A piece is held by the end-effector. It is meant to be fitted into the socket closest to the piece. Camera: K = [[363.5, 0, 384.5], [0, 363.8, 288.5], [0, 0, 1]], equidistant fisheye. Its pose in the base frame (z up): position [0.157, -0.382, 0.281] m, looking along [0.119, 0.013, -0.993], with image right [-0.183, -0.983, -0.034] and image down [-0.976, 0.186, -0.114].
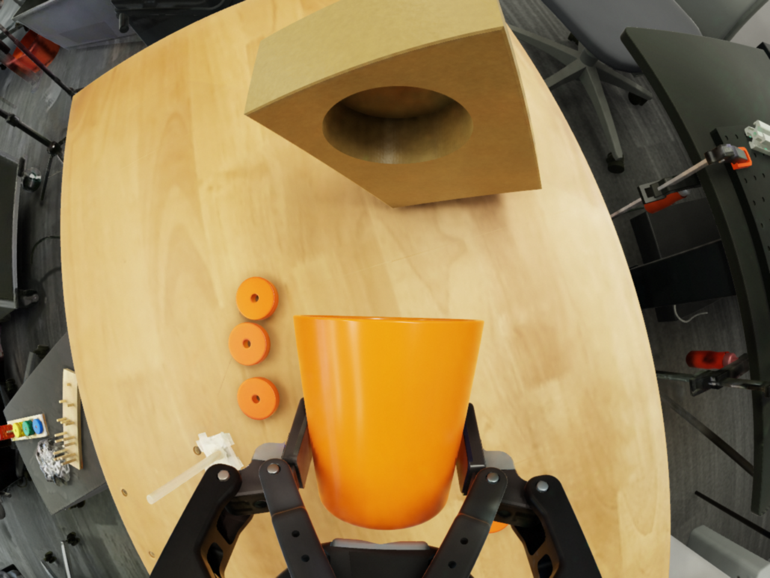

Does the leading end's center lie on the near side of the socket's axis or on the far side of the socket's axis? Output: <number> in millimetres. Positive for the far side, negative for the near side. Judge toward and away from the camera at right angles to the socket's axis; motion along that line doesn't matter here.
-20.3
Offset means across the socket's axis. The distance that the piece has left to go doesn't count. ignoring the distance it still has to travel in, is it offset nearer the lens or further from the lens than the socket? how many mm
nearer the lens, 20.3 mm
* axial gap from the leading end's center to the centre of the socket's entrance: 99.0 mm
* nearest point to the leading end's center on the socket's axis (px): [398, 319]
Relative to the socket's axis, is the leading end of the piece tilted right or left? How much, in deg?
right, 1.5 degrees
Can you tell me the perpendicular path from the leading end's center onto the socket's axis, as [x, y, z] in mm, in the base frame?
[-0.8, -4.2, -20.3]
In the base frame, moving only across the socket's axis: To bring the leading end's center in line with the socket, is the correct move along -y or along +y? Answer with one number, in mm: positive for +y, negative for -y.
-4.2
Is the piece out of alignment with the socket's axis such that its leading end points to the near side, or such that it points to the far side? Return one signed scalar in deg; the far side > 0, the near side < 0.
-2.7
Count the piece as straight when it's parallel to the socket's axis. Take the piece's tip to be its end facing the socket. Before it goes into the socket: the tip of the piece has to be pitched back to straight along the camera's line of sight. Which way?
Away from the lens
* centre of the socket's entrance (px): [397, 131]
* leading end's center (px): [388, 317]
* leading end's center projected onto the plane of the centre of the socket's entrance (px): [388, 110]
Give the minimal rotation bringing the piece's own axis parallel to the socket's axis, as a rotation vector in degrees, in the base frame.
[1, 3, 2]
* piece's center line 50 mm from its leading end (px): [385, 433]
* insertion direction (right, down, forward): [0.00, -0.99, 0.11]
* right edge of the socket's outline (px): [471, 133]
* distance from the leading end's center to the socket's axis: 20.7 mm
